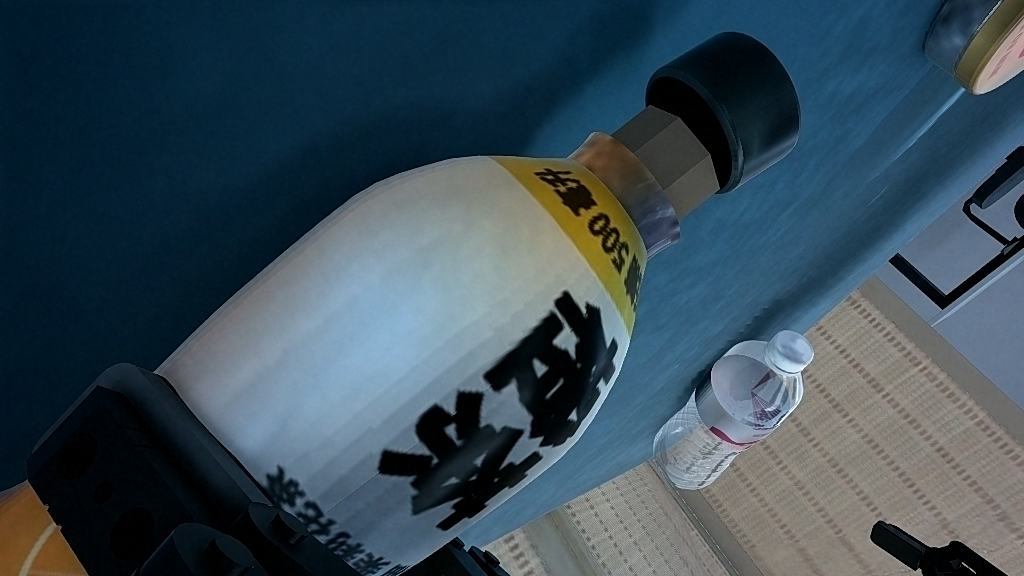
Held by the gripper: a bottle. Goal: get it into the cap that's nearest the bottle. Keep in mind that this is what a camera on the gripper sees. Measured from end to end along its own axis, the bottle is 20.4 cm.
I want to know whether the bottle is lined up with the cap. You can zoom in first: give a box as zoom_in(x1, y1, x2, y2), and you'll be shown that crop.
zoom_in(370, 0, 870, 500)
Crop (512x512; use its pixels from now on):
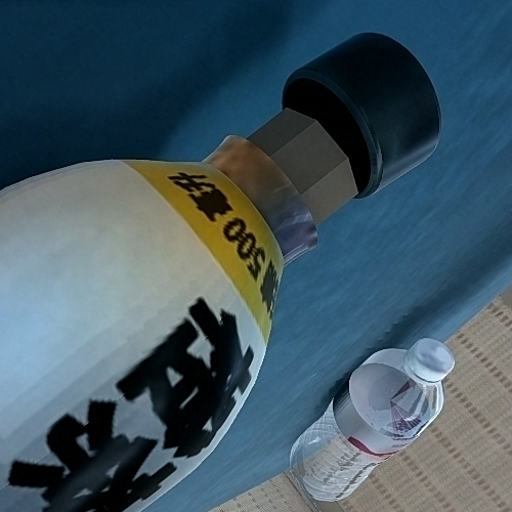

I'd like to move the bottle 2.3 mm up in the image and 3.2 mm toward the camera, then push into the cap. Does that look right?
Not yet. Tilt the bottle's tail end 6° up in the image and 4° toward the camera, pivoting on its leading end. Then make that move, and push it straight in.

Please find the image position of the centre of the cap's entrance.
x=324, y=138

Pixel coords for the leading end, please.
x=315, y=157

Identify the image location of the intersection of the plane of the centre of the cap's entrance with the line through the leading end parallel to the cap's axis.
x=323, y=152

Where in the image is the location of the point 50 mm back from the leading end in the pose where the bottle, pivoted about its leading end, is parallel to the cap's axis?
x=115, y=283
